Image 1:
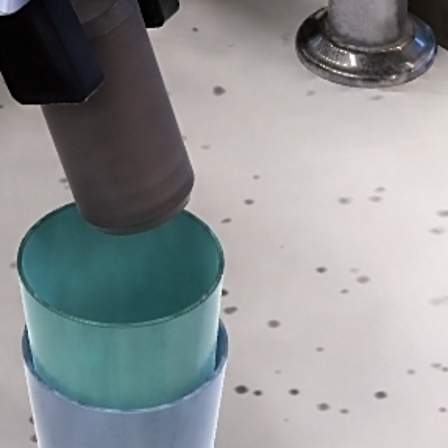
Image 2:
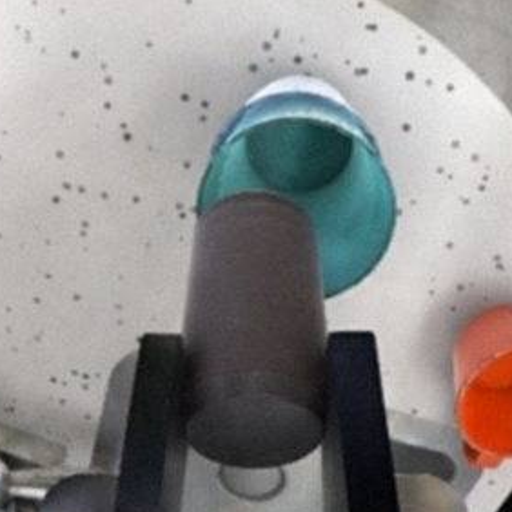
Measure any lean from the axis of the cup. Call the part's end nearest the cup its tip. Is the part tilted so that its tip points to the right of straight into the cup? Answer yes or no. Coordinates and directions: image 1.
yes

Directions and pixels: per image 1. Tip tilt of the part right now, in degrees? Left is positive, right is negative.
-16°

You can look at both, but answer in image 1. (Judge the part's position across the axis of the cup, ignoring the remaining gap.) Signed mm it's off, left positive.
-5 mm

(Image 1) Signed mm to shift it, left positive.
5 mm

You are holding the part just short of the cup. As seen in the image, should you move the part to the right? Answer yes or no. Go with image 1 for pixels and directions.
No

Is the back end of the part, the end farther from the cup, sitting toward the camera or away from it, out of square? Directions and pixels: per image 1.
Away from it

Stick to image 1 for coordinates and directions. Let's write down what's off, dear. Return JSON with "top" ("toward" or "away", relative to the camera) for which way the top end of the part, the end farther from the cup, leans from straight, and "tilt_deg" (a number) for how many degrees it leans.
{"top": "away", "tilt_deg": 6}

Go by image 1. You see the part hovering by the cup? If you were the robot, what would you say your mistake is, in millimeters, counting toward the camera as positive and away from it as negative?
-8 mm
